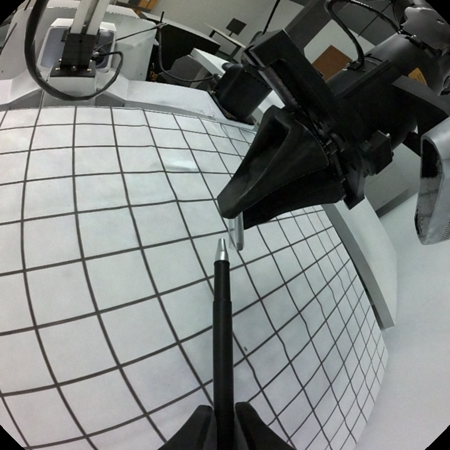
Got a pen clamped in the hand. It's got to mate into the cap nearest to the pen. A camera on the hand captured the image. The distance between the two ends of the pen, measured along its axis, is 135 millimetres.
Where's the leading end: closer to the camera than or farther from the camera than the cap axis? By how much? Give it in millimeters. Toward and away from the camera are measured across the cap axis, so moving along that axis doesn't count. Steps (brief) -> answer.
Leading end at [221, 239], cap at [236, 246]
Gap along the axis ≈ 0.4 mm
Pushed straight in, it lands at [221, 238]
Its miss has a component of 8.3 px closer to the camera
Scale that way ≈ 0.85 px/mm
Offset = 8.3 / 0.85 = 9.8 mm
So: closer, 9.8 mm
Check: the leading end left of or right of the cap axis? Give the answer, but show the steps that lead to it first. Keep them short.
Leading end at [221, 239], cap at [236, 246]
Gap along the axis ≈ 0.4 mm
Pushed straight in, it lands at [221, 238]
Its miss has a component of 14.8 px left
Scale that way ≈ 1.7 px/mm
Offset = 14.8 / 1.7 = 8.7 mm
So: left
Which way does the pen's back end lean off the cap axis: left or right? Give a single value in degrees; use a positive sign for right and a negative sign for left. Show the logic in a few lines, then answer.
Leading end at [221, 239]
50 mm back along its center line: [222, 329]
If it were straight, that would be at [222, 330]
The difference has a component of 0.8 px right
At about 2.17 px/mm, that's 0.8 / 2.17 = 0.4 mm
Its back end leans asin(0.4 / 50) = 0° that way
So: 0
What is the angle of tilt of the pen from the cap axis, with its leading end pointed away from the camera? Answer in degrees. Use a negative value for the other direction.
3
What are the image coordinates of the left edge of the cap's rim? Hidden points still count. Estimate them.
[229, 246]
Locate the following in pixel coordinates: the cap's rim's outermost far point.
[236, 250]
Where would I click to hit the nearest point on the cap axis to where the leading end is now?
[236, 247]
